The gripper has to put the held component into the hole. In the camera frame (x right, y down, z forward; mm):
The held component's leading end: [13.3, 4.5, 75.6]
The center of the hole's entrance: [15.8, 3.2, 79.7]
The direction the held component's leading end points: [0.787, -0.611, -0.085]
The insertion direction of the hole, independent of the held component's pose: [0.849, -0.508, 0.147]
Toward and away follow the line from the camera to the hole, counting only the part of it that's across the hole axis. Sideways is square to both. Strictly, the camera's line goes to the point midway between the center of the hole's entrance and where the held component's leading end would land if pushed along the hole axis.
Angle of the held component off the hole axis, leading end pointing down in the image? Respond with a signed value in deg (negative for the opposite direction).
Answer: -5

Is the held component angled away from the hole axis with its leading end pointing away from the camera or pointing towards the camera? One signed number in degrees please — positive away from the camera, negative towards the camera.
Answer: -14

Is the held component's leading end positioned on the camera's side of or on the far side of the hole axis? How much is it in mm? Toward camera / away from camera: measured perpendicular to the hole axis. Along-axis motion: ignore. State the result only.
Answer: 4 mm to the camera's side
